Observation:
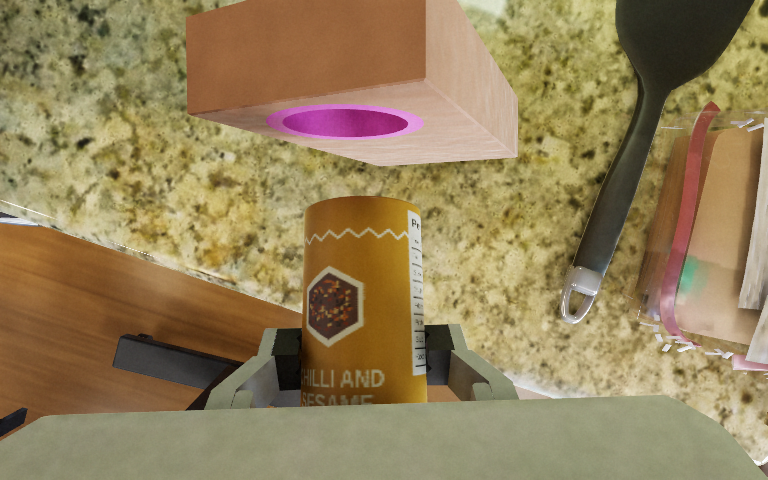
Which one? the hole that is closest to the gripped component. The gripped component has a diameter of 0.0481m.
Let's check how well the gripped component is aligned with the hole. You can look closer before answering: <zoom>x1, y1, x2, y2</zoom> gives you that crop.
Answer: <zoom>180, 0, 620, 440</zoom>
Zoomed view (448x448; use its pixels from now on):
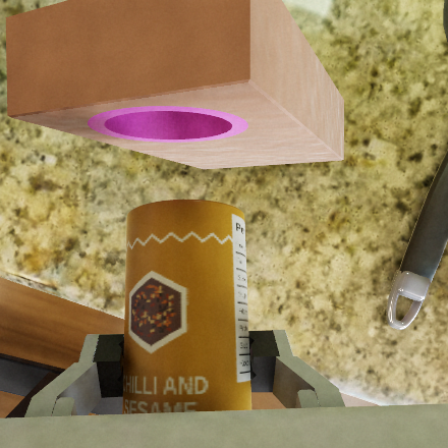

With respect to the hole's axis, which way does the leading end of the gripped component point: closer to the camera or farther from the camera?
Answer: farther

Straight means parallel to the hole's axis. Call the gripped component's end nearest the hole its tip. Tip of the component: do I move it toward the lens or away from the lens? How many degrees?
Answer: Toward the lens, 15°

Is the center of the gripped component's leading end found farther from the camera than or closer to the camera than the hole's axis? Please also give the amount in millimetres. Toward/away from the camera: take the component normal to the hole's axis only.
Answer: 0.8 mm closer

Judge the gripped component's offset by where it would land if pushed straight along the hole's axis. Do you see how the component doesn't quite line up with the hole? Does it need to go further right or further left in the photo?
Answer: It needs to go further left.
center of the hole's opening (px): [169, 127]
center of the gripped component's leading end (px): [185, 217]
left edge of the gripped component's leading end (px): [127, 217]
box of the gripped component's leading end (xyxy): [126, 198, 244, 231]
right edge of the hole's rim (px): [231, 127]
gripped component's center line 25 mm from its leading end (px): [186, 277]
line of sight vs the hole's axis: 78°
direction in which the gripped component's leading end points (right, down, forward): [-0.02, -0.98, 0.22]
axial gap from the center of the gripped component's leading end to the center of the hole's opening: 36.9 mm
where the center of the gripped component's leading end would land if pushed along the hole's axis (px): [185, 127]
